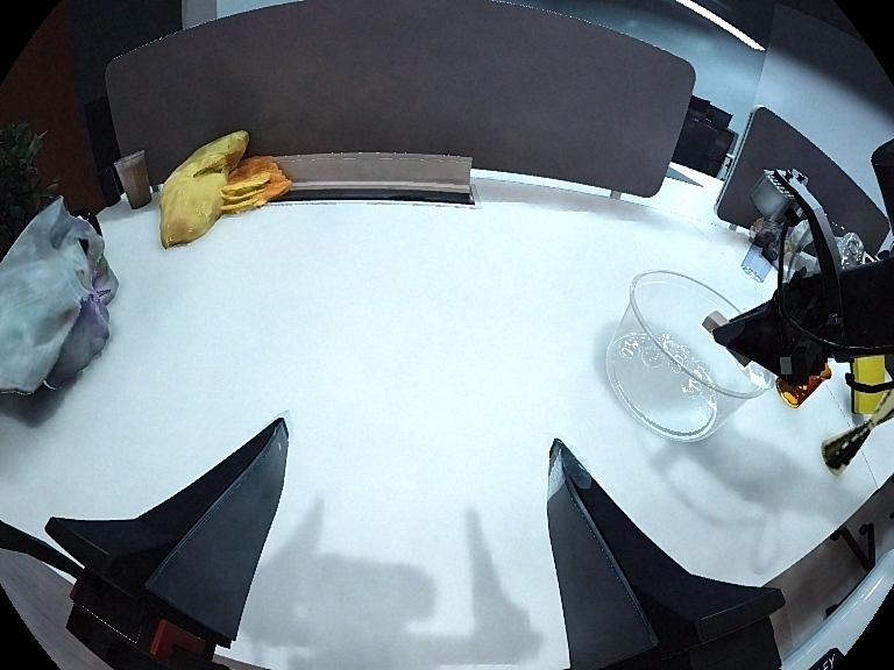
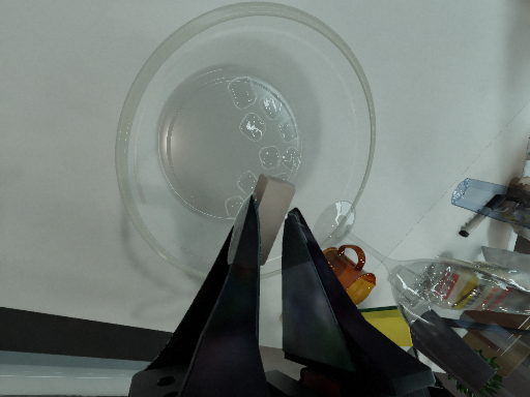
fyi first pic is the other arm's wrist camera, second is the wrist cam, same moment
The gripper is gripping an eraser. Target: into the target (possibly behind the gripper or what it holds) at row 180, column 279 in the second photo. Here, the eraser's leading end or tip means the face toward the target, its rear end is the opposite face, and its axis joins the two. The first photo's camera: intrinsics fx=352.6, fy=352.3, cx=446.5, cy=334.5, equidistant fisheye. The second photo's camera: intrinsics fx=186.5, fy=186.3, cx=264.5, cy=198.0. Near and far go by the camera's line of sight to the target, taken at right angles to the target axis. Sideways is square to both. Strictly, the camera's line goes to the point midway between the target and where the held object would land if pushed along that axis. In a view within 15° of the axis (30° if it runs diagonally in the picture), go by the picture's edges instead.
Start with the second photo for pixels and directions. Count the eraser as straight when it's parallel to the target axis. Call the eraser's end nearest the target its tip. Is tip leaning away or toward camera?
away

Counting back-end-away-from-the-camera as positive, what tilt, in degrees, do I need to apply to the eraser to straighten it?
3.9 degrees

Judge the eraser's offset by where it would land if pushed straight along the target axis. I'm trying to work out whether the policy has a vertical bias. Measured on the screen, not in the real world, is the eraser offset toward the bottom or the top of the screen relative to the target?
Bottom

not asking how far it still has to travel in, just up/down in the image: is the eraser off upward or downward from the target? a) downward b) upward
a
